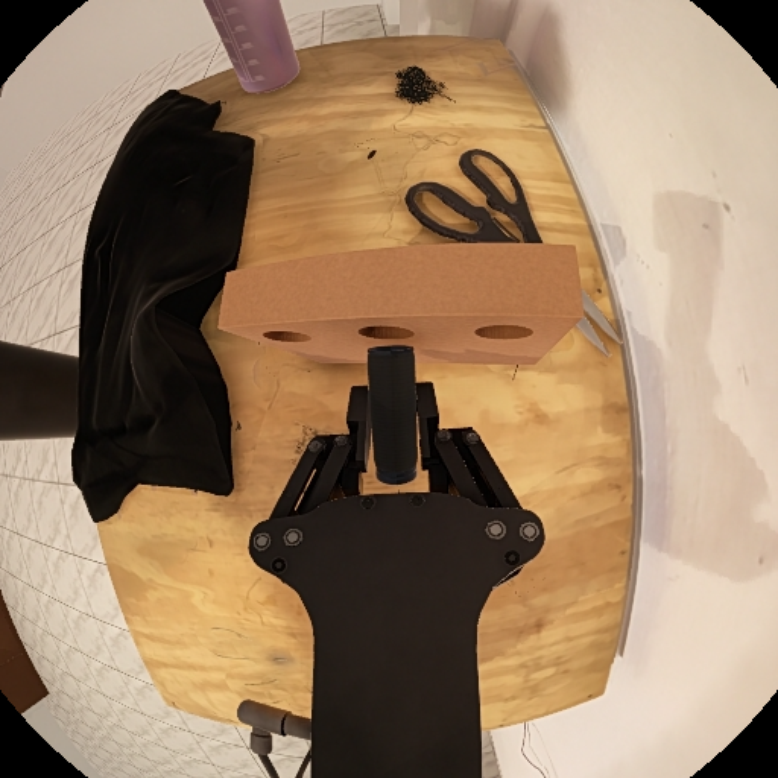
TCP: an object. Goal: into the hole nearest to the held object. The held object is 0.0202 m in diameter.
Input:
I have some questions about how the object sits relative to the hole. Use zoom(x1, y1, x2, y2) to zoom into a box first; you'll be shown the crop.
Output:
zoom(280, 280, 510, 510)
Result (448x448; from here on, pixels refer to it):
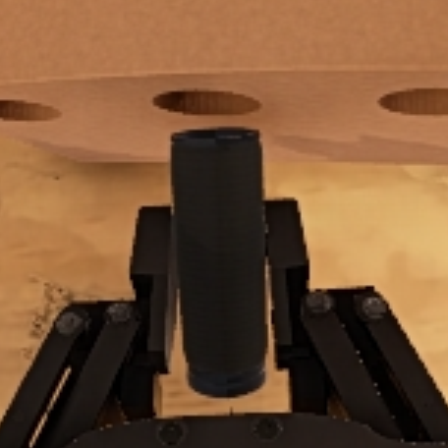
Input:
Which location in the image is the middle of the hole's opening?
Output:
[206, 103]
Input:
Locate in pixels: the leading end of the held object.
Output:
[215, 133]
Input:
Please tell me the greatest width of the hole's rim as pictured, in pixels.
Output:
110 px
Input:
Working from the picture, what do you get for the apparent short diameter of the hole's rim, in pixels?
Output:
26 px
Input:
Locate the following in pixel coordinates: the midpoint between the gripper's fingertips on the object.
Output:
[220, 226]
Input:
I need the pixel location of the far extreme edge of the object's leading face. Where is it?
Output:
[213, 127]
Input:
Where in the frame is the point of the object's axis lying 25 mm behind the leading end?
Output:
[220, 244]
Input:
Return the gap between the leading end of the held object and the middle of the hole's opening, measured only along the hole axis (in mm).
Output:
5.8 mm
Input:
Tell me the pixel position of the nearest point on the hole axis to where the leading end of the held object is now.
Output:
[205, 130]
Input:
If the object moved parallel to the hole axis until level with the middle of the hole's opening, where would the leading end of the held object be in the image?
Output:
[216, 106]
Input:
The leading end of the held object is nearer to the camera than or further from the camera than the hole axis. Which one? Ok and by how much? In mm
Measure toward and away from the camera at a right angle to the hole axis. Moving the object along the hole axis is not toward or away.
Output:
Hard to tell from this view: probably between 1.0 mm nearer and 11.0 mm further. A closer look or another angle would help.
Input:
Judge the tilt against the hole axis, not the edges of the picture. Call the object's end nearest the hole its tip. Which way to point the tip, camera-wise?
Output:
Away from the camera.
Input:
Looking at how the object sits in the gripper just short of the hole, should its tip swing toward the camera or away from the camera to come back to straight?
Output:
Its tip should swing 18° away from the camera.
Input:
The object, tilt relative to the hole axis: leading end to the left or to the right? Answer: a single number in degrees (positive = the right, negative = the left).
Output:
-5
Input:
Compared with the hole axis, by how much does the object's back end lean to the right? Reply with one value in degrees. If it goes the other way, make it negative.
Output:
5
